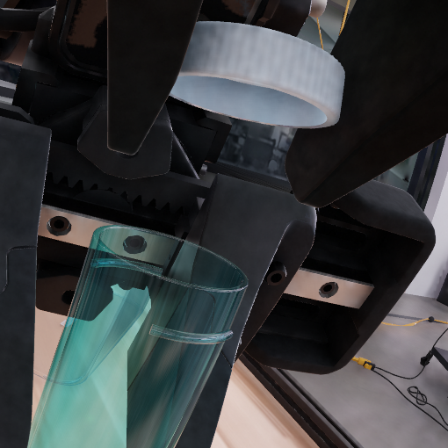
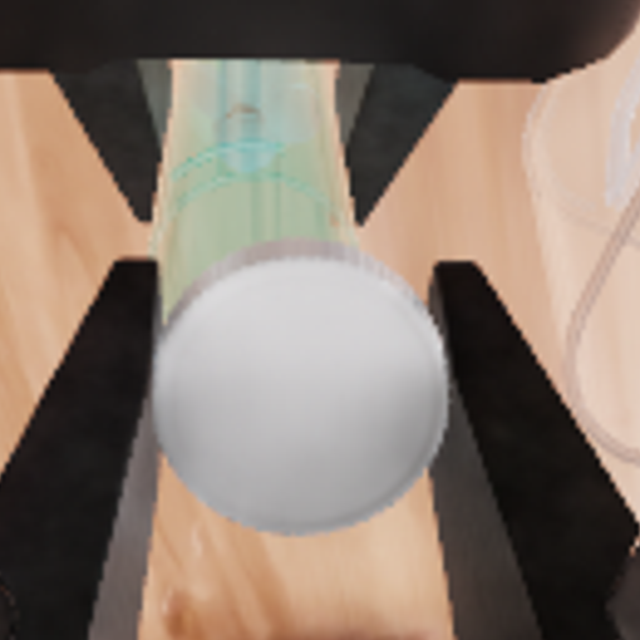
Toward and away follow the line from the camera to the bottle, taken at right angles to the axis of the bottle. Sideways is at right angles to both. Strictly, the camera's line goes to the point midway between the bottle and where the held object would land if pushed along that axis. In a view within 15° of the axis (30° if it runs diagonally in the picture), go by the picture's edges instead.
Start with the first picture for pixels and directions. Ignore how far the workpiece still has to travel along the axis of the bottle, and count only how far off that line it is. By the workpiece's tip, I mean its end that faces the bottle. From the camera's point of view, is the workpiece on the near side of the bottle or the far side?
The far side.

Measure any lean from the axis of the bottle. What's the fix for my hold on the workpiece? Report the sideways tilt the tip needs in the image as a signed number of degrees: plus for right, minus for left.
-4°

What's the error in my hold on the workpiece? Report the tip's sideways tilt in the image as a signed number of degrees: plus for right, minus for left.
4°

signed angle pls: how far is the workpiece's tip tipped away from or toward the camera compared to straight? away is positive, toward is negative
-9°

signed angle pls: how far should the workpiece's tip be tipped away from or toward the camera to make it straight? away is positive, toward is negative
+9°

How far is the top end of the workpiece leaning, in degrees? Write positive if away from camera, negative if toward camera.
+9°

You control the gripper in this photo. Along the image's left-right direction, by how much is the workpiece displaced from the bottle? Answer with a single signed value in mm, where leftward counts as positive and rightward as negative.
-3.3 mm

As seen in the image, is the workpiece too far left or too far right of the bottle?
Too far right
